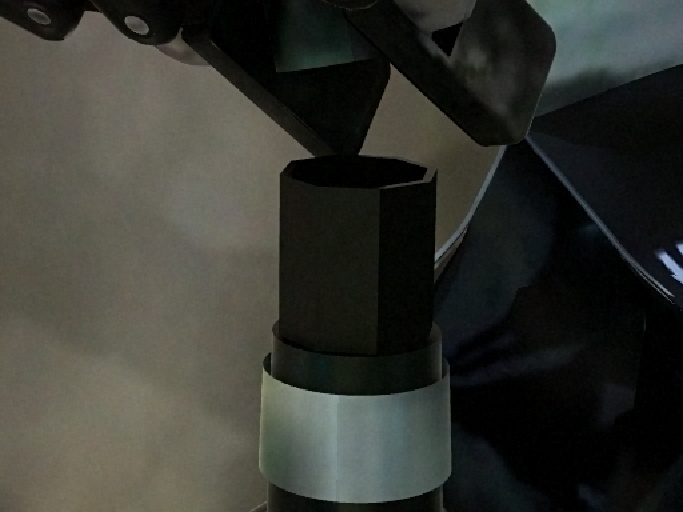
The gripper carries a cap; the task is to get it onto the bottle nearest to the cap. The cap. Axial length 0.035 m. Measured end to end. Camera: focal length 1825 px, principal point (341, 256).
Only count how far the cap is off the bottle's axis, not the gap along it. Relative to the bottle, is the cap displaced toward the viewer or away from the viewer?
Away from the viewer
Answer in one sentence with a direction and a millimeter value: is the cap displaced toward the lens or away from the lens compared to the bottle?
It is displaced 2.9 mm away from the lens.
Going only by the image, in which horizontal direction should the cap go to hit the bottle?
Leftward
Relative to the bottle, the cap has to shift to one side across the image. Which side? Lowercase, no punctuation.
left
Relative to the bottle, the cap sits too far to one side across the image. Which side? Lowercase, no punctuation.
right
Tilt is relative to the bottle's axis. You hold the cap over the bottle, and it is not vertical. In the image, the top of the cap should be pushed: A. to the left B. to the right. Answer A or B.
B
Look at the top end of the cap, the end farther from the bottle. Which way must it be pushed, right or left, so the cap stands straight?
Right
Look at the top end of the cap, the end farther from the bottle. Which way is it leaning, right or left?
Left
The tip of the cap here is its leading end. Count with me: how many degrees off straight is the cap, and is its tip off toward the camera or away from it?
7.0 degrees, toward the camera.
